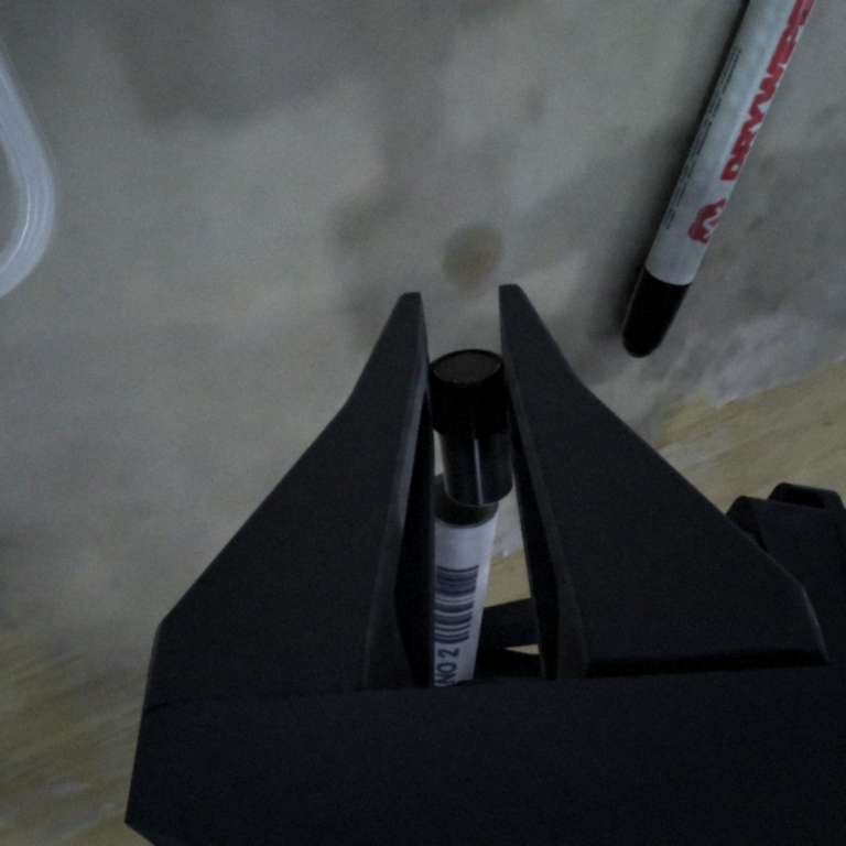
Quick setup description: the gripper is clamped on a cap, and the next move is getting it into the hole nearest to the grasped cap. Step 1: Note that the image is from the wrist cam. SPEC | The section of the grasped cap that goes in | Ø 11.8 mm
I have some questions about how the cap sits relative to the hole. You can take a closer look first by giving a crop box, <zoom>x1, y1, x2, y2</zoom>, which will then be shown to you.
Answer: <zoom>330, 300, 620, 590</zoom>
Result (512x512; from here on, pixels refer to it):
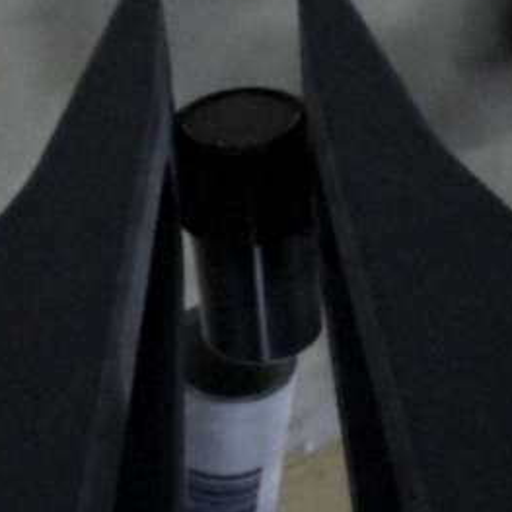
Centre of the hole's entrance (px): (228, 350)
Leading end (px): (263, 330)
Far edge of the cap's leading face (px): (269, 296)
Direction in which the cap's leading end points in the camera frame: [0.12, 0.85, 0.52]
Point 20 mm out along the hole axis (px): (243, 205)
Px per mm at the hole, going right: 10.0
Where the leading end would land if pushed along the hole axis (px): (259, 364)
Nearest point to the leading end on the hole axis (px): (231, 316)

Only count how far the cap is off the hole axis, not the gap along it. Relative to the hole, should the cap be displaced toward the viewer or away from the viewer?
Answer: Away from the viewer

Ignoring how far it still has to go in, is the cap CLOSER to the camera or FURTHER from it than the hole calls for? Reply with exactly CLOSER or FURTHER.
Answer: CLOSER

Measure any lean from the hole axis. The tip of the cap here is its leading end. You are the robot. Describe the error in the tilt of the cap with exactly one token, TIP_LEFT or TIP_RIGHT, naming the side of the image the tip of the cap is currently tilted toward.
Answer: TIP_RIGHT

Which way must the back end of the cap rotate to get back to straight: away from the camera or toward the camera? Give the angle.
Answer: Toward the camera, 11°

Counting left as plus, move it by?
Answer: 3.2 mm

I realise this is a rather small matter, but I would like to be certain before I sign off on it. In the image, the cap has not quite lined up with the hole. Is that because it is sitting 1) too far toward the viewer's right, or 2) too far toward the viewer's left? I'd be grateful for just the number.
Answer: 1
